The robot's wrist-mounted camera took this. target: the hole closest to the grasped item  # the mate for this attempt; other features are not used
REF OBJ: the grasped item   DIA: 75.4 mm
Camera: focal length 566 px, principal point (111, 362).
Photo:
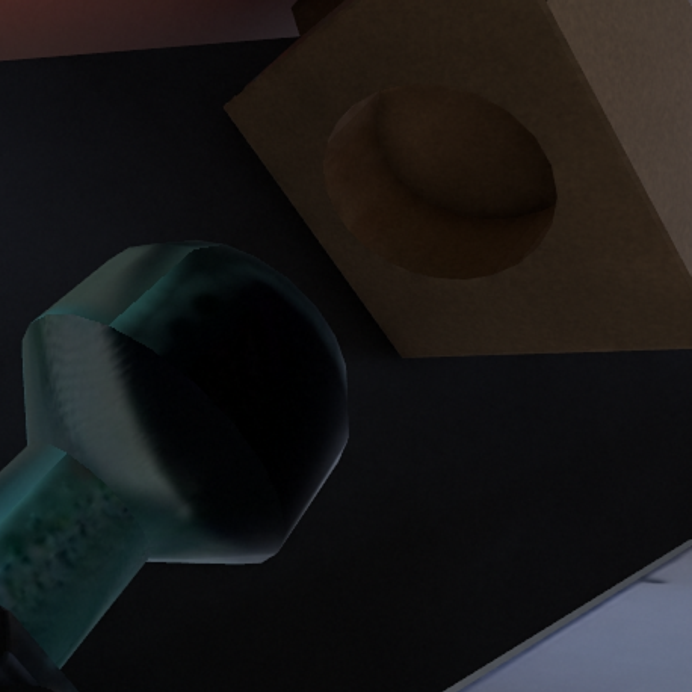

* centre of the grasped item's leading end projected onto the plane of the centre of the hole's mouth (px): (438, 118)
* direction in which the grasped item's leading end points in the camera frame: [0.64, -0.61, 0.47]
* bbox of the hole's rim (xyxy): [323, 84, 557, 279]
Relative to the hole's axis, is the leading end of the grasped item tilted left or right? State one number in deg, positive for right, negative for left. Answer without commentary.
0
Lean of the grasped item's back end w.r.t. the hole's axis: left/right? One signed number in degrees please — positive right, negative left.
0
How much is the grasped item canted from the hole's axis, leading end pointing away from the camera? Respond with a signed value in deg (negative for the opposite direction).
12
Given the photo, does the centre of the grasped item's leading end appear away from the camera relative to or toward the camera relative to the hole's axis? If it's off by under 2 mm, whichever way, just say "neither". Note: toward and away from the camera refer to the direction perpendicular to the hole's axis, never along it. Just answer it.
toward
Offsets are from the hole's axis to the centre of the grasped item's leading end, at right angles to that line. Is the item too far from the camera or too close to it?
Too close to the camera, by 26.2 mm.
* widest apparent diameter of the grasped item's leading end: 251 px
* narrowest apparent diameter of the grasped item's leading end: 155 px
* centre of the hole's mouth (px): (424, 192)
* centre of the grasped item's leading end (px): (229, 346)
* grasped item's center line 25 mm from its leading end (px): (174, 406)
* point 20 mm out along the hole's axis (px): (394, 226)
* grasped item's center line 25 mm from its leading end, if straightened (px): (169, 412)
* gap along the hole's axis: 108.0 mm
